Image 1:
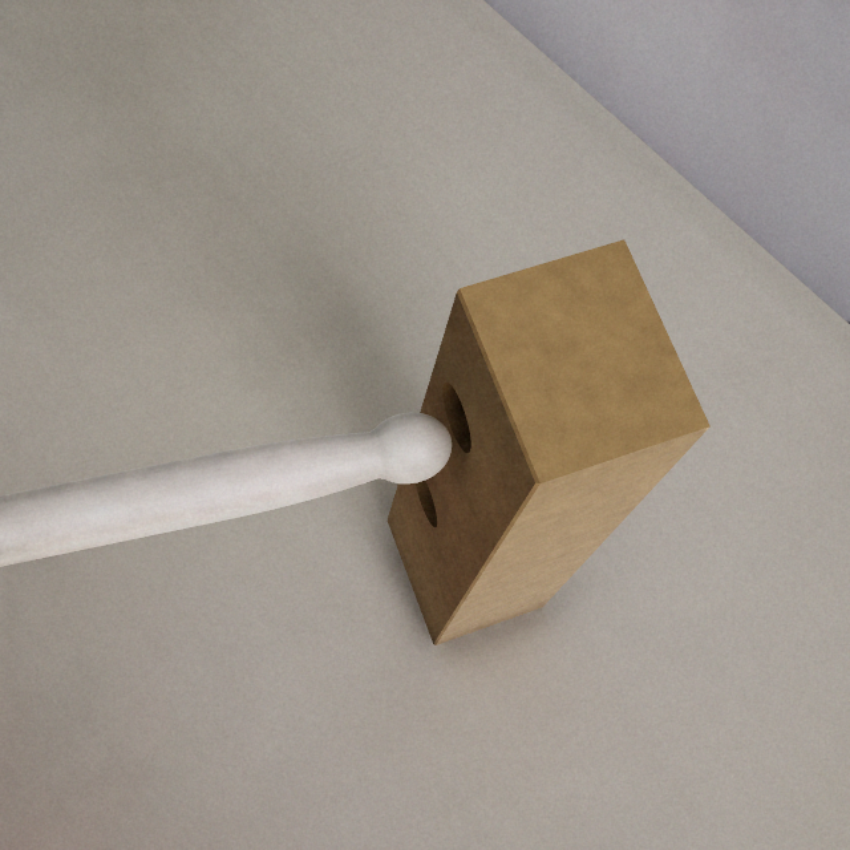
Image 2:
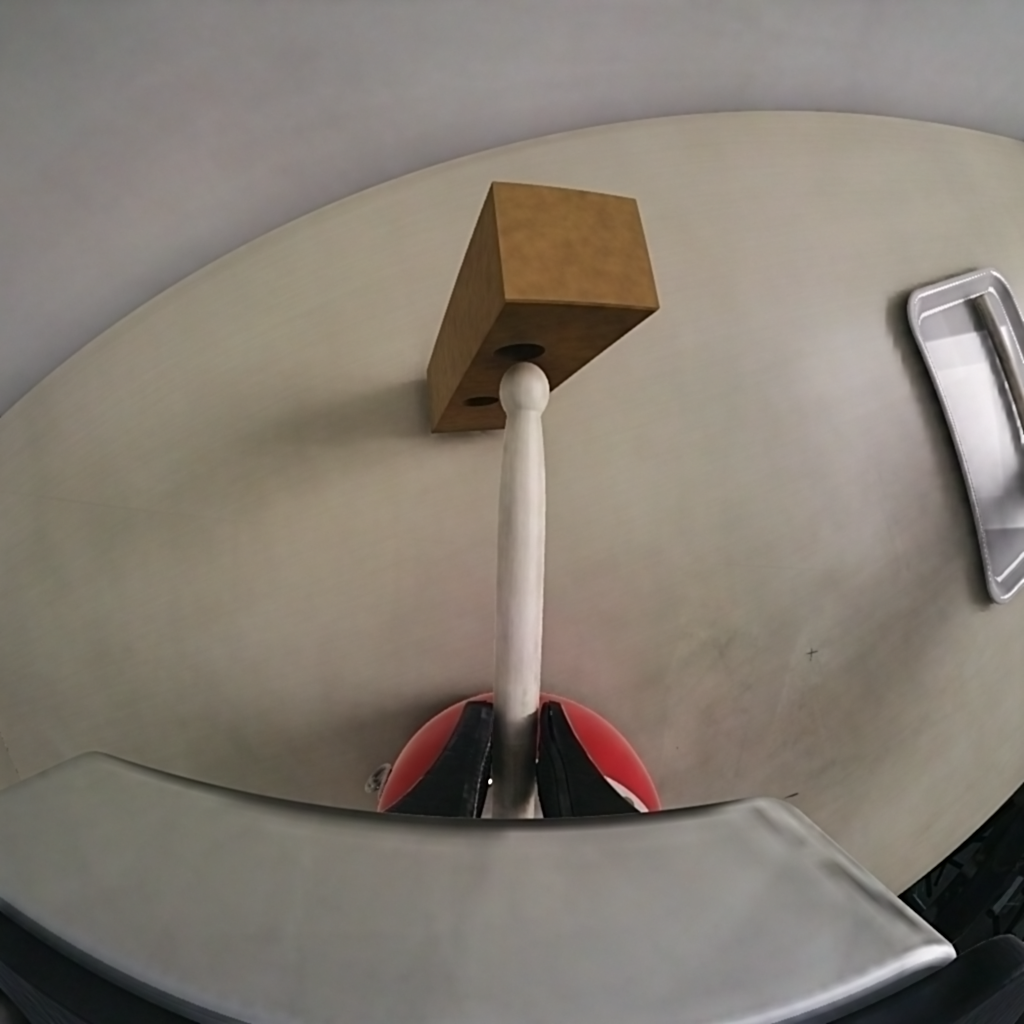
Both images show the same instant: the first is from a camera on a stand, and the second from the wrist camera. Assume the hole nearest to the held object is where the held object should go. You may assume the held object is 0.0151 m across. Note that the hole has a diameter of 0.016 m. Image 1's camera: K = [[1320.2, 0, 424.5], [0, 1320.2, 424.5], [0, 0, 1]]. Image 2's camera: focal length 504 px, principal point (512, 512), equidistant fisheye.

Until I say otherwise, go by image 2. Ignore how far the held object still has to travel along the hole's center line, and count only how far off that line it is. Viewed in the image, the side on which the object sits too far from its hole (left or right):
Right

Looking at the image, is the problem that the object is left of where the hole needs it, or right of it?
It's right of it.

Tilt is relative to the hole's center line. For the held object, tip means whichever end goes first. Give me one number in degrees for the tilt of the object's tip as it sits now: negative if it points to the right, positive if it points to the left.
-7°

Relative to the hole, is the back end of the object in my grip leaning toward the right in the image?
No

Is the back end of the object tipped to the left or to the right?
left

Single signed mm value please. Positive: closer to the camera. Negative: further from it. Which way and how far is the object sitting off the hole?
-5

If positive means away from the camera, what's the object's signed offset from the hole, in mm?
+5 mm

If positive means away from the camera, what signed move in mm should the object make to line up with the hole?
-5 mm
